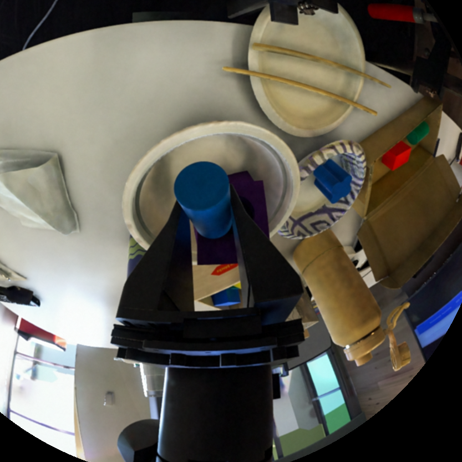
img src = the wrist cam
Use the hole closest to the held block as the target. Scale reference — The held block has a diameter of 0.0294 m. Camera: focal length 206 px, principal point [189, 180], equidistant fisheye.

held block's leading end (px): [213, 220]
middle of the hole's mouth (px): [234, 214]
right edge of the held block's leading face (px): [232, 219]
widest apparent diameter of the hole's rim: 40 px
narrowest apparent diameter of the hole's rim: 39 px
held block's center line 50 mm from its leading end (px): [203, 191]
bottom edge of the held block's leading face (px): [213, 238]
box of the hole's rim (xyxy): [214, 195, 254, 234]
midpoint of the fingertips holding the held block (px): [208, 193]
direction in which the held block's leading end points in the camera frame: [0.21, 0.49, 0.84]

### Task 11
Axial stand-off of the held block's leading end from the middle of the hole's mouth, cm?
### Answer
Can't tell exactly from nearly end-on: about 0.00 to 1.70 cm. A side view would help.
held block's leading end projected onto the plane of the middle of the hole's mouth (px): [213, 221]
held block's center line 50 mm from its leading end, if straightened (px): [206, 201]

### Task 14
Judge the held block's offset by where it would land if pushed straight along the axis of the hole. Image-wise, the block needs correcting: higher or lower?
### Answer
Higher

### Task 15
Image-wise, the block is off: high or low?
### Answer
Low

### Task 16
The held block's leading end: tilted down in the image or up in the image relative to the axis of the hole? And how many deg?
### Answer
down, 7°

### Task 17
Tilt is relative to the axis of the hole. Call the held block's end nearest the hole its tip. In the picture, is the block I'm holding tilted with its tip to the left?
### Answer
No

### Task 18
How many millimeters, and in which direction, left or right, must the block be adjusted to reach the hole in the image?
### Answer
17.1 mm, right

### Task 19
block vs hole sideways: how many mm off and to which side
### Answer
17.1 mm, left
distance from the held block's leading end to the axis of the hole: 1.77 cm
